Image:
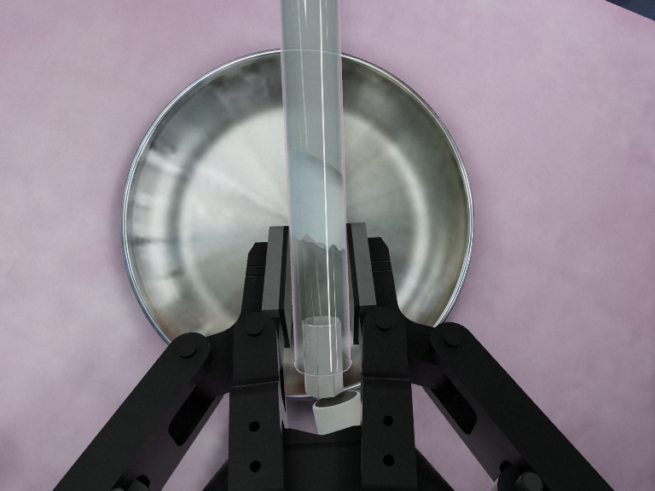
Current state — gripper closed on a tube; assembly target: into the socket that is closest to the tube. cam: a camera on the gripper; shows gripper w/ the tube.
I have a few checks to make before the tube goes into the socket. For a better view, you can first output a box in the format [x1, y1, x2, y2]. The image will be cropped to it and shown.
[220, 270, 390, 440]
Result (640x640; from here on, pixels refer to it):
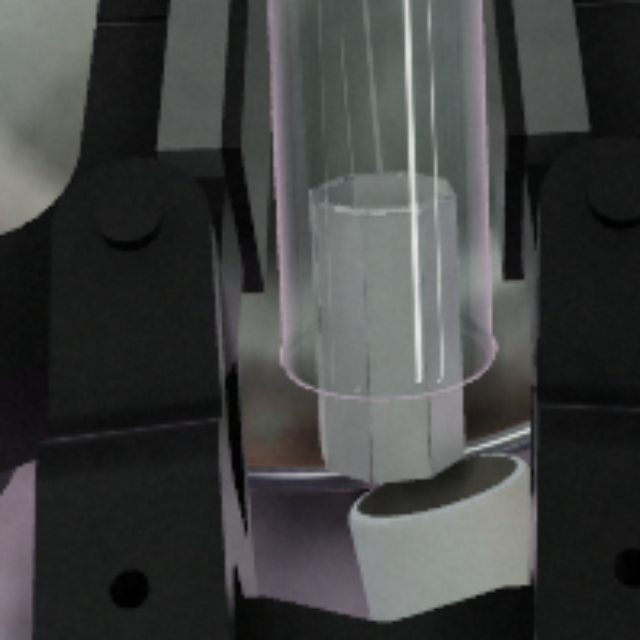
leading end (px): (392, 450)
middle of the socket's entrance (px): (437, 485)
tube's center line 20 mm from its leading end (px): (384, 253)
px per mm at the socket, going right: 10.4
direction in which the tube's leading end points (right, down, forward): [0.04, 0.99, 0.14]
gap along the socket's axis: 4 mm
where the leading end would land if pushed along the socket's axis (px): (402, 488)
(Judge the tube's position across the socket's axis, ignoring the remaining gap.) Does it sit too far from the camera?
Yes.
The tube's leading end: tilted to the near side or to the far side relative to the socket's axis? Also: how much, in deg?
far side, 12°
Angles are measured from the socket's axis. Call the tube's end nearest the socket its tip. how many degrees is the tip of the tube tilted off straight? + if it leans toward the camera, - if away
-12°
